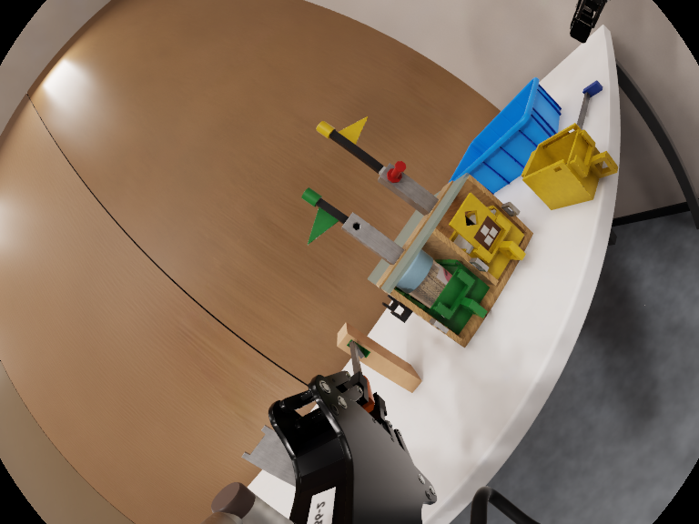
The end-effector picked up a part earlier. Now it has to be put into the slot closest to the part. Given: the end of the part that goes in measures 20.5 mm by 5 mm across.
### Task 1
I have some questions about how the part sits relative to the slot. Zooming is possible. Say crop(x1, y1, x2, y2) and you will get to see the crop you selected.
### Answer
crop(300, 300, 400, 400)
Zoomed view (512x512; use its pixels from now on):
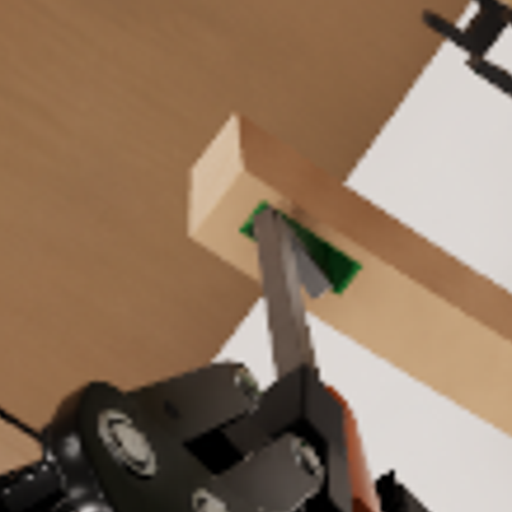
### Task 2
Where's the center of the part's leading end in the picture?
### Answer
(291, 248)
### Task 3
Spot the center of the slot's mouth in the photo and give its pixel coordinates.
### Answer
(301, 248)
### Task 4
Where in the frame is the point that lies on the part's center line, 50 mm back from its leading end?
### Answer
(310, 334)
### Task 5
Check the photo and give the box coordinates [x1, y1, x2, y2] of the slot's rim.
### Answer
[244, 204, 357, 292]
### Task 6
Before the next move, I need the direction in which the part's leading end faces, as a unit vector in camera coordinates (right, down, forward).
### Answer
[-0.04, 0.01, 1.00]
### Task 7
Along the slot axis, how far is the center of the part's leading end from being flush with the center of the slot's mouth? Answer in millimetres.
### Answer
Unclear at this size: probably 0 to 7 mm. A closer look would settle it.
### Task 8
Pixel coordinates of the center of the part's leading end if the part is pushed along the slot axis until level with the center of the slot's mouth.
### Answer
(290, 245)
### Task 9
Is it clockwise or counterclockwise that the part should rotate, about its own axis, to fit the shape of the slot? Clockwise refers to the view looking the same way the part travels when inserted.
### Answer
counterclockwise
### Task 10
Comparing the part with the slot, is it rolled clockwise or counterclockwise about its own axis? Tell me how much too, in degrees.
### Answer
clockwise, 18 degrees
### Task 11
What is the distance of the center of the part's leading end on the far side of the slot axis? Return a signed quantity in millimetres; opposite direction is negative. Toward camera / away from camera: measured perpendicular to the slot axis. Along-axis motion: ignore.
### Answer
-1
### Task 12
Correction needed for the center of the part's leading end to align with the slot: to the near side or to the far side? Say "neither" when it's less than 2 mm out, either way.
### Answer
neither
